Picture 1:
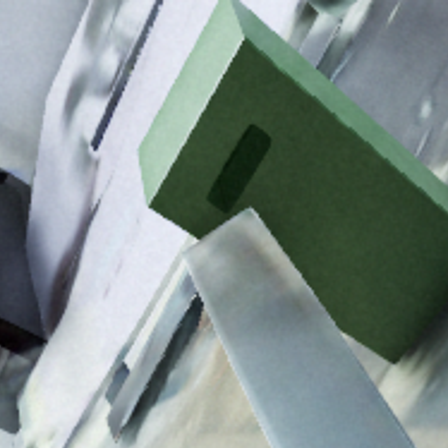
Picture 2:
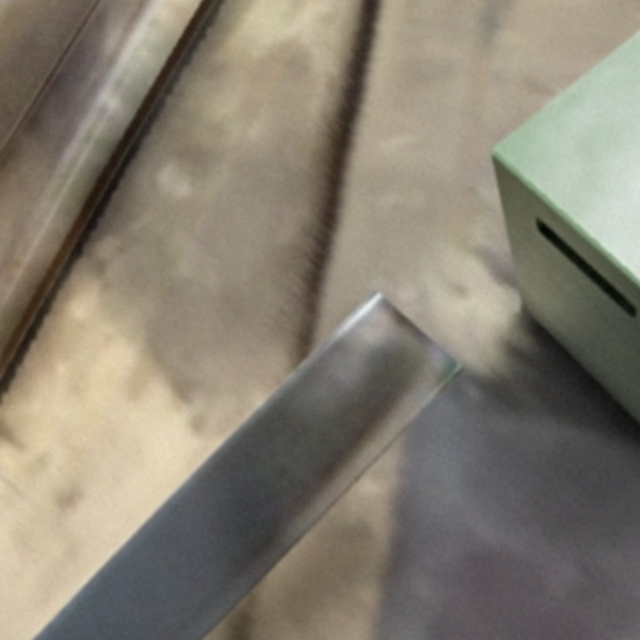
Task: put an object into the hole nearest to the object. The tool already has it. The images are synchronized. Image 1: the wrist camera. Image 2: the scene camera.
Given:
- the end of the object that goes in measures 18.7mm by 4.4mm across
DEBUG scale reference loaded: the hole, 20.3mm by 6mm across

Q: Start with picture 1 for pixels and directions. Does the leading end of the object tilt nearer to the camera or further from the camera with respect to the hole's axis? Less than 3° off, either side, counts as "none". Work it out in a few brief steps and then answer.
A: If it were straight, the object would be seen about 26° from end-on
It's seen about 24° from end-on
Its rear end leans 26 - 24 = 2° nearer to the camera, so its leading end points further from the camera
Answer: none
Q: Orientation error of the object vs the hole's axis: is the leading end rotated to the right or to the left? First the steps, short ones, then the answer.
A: Leading end at (221,238)
50 mm back along its center line: (289,357)
If it were straight, that would be at (256,378)
The difference has a component of 37.3 px to the right
At about 5.74 px/mm, that's 37.3 / 5.74 = 6.5 mm
Its rear end leans asin(6.5 / 50) = 7° that way, so its leading end points to the left
Answer: left
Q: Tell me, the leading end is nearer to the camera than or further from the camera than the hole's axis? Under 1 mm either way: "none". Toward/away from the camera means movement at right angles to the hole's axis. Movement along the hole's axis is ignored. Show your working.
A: Picture 1: leading end at (221,238), hole at (239,169)
Picture 2: leading end at (418,329), hole at (584,266)
Let g be the gap along the axis, d the offset away from picture 1's camera, and s the offset to the right in picture 1
s ≈ -7.4 mm
In picture 1 it looks 11.2 mm out along the axis: 0.39 g + 0.92 d + 0.04 s = 11.2
In picture 2 it looks 23.5 mm out along the axis: 0.97 g + 0.2 d + 0.11 s = 23.5
Solving: g = 24.6 mm, d = 2.0 mm
Answer: further
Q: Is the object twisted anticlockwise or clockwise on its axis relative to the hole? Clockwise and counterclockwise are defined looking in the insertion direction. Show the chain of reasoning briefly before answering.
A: Across its leading end, its midline runs from (186,262) to (257,214)
Matched to the hole, that would run from (201,275) to (243,200)
So it's rolled about 25° clockwise
Answer: clockwise
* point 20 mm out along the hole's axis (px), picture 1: (251,212)
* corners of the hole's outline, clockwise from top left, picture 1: (251,120), (275,139), (227,215), (203,199)
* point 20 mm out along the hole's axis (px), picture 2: (474,349)
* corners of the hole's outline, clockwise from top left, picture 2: (535,214), (637,308), (635,321), (537,229)
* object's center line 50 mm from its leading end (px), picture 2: (201,551)
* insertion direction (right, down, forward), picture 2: [0.76, -0.63, -0.17]
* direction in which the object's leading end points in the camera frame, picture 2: [0.67, -0.73, -0.15]
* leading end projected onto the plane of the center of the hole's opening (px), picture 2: (550,227)
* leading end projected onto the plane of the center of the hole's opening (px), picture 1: (208,184)
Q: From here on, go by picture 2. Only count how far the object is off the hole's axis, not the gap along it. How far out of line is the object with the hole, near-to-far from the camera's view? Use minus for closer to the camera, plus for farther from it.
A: -1.5 mm
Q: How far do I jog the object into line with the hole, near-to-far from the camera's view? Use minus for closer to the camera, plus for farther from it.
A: +1.5 mm
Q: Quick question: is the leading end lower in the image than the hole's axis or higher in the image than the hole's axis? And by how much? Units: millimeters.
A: higher, 7.6 mm
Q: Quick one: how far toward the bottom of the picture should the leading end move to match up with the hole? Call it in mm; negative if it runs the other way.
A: 7.6
